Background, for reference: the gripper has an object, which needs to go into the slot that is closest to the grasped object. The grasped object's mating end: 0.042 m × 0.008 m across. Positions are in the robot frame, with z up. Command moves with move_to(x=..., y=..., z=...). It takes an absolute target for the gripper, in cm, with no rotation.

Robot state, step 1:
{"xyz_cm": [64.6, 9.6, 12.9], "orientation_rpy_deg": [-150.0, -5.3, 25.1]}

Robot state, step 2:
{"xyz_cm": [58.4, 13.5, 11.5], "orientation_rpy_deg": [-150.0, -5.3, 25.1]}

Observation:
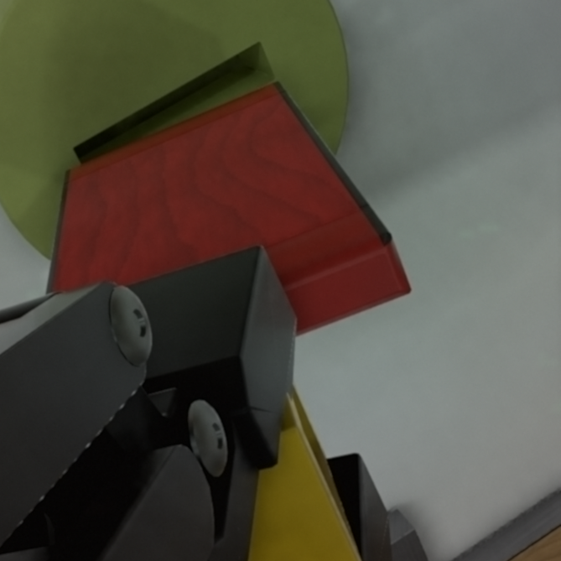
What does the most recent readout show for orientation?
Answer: [-150.0, -5.3, 25.1]
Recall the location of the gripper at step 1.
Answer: [64.6, 9.6, 12.9]
